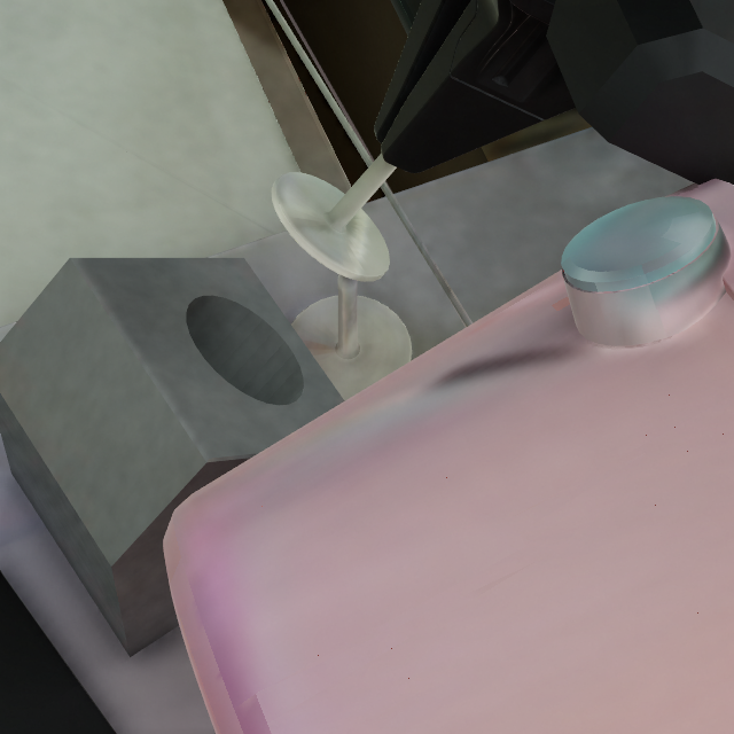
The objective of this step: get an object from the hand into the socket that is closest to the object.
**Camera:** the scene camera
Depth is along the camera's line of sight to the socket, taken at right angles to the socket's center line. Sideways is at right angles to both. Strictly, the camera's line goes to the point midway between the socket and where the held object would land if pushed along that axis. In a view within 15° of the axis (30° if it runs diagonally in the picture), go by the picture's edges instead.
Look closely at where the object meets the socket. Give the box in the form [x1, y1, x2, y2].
[90, 80, 520, 510]
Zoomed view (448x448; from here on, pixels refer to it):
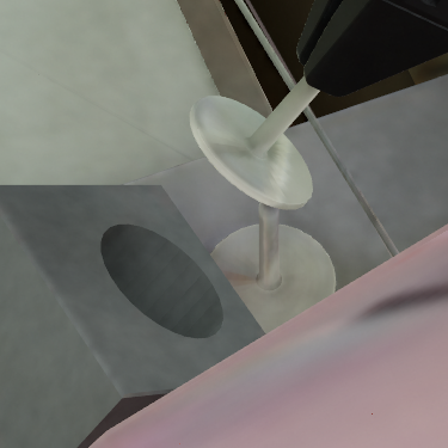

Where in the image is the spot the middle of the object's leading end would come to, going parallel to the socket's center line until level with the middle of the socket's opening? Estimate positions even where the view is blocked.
(164, 250)

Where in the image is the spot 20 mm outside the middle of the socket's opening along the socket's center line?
(212, 224)

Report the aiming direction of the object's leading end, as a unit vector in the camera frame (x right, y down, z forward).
[-0.60, 0.65, 0.46]

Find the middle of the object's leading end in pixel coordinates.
(248, 155)

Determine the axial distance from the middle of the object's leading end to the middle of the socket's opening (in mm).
33.9

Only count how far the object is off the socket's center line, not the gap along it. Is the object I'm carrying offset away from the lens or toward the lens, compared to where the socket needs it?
It's offset away from the lens.

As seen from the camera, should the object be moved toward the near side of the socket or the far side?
near

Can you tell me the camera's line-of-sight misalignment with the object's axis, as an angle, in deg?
64

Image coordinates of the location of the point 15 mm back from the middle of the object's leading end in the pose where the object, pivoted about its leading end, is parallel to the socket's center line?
(287, 111)

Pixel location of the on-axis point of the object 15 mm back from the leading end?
(287, 111)

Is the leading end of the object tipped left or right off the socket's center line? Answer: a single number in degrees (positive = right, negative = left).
0
